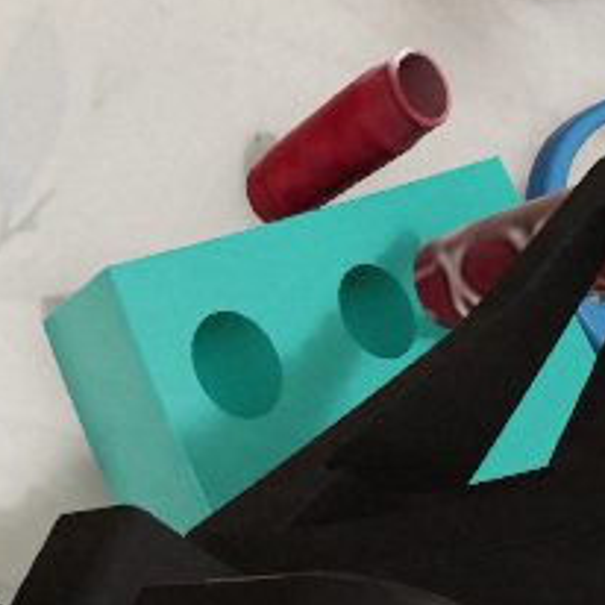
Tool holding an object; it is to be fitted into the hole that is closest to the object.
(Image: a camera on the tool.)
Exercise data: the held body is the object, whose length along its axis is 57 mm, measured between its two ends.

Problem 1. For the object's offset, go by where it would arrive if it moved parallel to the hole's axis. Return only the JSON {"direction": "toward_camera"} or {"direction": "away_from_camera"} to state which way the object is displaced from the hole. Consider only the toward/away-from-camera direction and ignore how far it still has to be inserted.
{"direction": "away_from_camera"}

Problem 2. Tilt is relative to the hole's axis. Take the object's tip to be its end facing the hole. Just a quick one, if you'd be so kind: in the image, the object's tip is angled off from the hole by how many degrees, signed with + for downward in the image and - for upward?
-6°

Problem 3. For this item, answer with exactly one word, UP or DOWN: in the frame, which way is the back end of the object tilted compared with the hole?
DOWN

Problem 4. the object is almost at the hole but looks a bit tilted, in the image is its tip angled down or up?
its tip is angled up.
